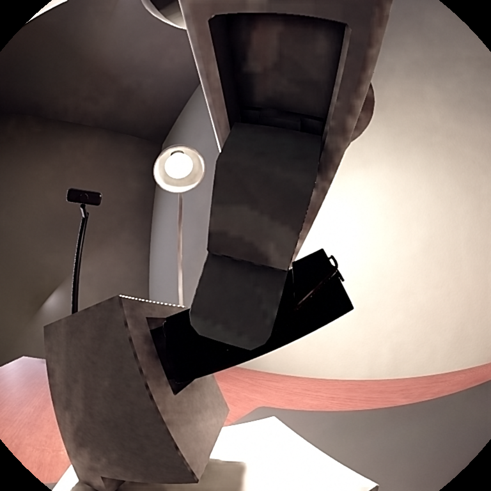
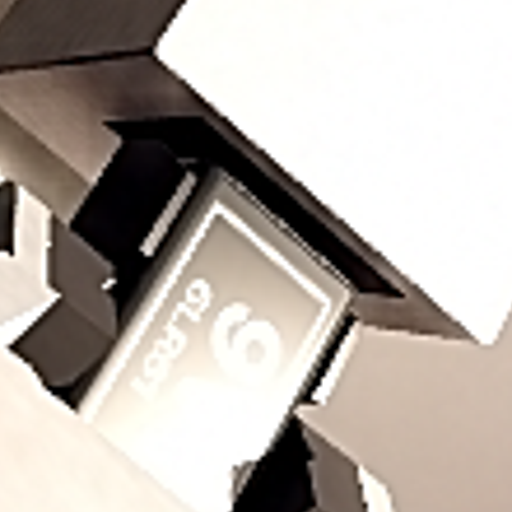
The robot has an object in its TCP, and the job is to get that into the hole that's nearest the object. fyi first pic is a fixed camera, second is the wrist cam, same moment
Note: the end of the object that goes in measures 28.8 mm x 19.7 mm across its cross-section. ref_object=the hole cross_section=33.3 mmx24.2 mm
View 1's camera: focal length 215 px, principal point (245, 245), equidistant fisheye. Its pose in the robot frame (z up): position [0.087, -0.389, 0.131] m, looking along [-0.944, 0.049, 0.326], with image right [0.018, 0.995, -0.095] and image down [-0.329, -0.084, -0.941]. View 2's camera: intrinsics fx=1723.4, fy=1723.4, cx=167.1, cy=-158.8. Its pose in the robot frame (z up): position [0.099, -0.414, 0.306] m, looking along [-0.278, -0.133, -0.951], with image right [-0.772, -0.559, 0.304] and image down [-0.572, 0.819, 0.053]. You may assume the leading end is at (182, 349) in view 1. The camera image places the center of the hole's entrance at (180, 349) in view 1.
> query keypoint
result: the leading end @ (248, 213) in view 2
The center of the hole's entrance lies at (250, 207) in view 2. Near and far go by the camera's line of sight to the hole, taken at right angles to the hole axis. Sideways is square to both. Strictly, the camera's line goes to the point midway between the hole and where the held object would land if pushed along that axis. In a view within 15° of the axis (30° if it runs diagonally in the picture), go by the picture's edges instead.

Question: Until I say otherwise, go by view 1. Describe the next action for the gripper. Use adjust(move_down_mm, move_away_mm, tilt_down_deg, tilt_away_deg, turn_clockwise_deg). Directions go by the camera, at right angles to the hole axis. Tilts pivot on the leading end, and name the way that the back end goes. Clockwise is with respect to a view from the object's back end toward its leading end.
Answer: adjust(-0.3, -0.4, 1, 0, -2)
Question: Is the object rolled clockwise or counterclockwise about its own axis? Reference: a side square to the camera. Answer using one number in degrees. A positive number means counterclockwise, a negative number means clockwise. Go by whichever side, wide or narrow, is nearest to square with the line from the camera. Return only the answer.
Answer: -1
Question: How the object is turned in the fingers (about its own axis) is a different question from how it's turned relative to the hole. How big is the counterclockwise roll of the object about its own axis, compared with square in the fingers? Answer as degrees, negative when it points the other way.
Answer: -2
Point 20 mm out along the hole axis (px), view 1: (232, 331)
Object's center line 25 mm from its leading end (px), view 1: (248, 325)
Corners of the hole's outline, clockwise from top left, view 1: (145, 317), (185, 317), (205, 370), (174, 396)
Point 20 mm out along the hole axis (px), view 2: (159, 355)
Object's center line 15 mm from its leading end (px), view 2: (182, 324)
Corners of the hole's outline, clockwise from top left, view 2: (101, 121), (200, 116), (408, 298), (293, 285)
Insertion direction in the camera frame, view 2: [0.53, -0.74, 0.42]
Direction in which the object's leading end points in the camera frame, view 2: [0.52, -0.73, 0.44]
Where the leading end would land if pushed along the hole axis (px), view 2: (251, 209)
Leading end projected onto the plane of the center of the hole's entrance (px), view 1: (181, 350)
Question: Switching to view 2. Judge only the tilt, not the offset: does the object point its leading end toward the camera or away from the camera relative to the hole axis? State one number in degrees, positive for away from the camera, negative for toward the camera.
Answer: 1
